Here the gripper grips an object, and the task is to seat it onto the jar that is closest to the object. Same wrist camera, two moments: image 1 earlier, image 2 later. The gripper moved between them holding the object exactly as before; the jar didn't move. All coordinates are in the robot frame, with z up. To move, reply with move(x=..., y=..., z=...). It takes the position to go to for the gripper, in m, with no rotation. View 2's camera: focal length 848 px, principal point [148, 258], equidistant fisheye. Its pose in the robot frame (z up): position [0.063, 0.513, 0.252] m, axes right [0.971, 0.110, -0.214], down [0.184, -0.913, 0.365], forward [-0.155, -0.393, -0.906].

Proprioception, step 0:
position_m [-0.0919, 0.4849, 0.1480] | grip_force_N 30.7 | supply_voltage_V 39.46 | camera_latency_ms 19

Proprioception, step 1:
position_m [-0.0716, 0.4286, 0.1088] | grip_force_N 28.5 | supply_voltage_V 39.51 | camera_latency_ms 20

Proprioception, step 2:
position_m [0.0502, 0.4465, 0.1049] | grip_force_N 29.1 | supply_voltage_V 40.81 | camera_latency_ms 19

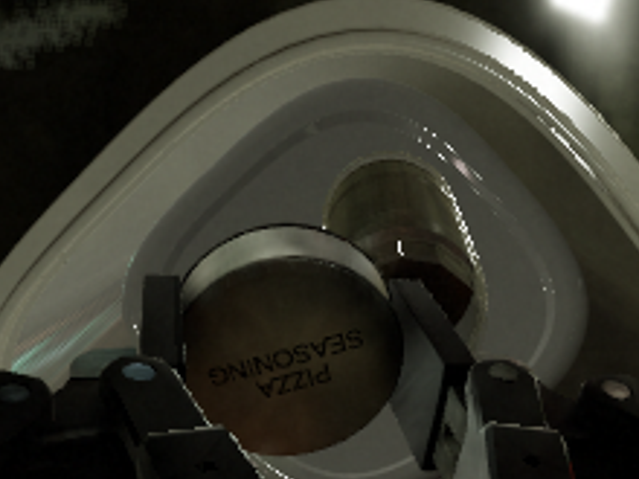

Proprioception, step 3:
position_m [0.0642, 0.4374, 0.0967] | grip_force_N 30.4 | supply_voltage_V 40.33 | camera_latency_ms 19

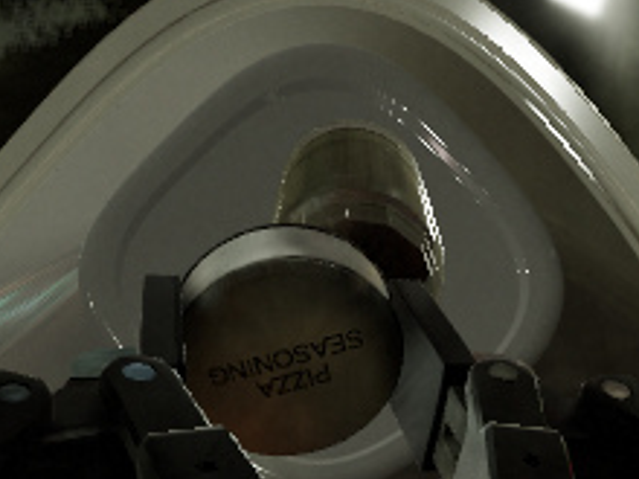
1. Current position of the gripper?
[0.0642, 0.4374, 0.0967]
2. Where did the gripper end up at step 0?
[-0.0919, 0.4849, 0.1480]
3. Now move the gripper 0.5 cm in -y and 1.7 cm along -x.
move(x=0.0472, y=0.4324, z=0.0967)
